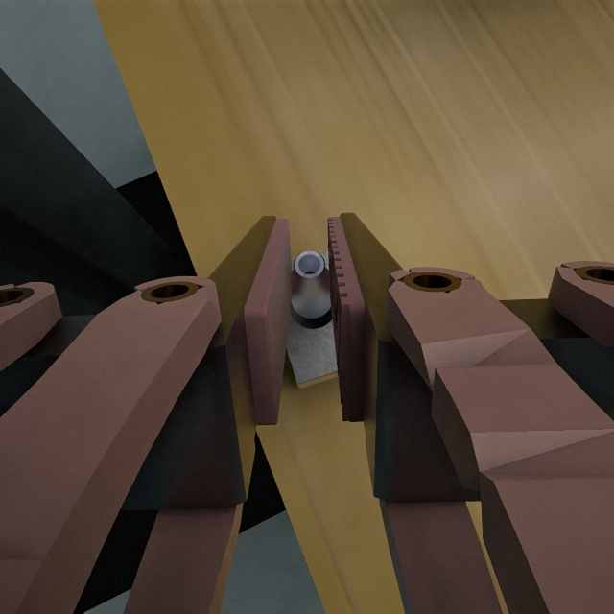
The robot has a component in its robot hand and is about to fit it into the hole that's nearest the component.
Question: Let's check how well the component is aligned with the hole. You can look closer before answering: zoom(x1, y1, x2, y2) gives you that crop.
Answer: zoom(250, 240, 380, 370)
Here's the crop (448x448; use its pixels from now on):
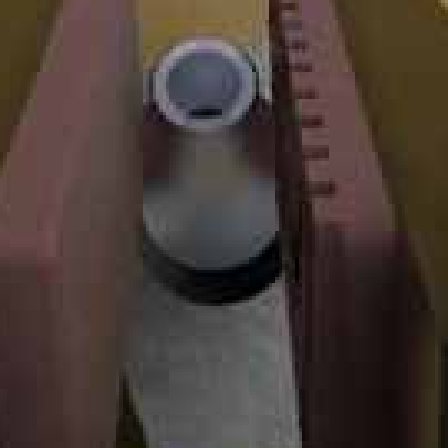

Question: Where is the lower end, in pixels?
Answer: [213, 203]

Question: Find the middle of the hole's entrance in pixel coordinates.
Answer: [216, 225]

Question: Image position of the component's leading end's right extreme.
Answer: [284, 202]

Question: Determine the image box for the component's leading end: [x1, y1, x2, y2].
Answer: [142, 138, 283, 270]

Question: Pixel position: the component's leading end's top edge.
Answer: [212, 137]

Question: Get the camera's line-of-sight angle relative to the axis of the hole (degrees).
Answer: 13.3

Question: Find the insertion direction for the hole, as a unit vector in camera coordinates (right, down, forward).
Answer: [0.03, 0.23, 0.97]

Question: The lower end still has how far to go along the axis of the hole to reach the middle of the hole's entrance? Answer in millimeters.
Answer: Unclear from nearly end-on: probably 0 to 11 mm. A look from the side would settle it.

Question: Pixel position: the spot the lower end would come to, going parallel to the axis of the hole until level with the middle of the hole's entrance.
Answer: [213, 206]

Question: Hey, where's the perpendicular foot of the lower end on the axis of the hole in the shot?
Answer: [216, 222]

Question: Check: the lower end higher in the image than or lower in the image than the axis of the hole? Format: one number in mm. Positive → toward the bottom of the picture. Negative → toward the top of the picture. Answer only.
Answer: -1.7

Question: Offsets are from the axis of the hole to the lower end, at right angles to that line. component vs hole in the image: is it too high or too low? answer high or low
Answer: high

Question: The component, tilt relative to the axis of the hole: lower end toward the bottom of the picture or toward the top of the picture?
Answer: down

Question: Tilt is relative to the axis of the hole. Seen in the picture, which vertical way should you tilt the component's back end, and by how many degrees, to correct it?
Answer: Down, 4.5°
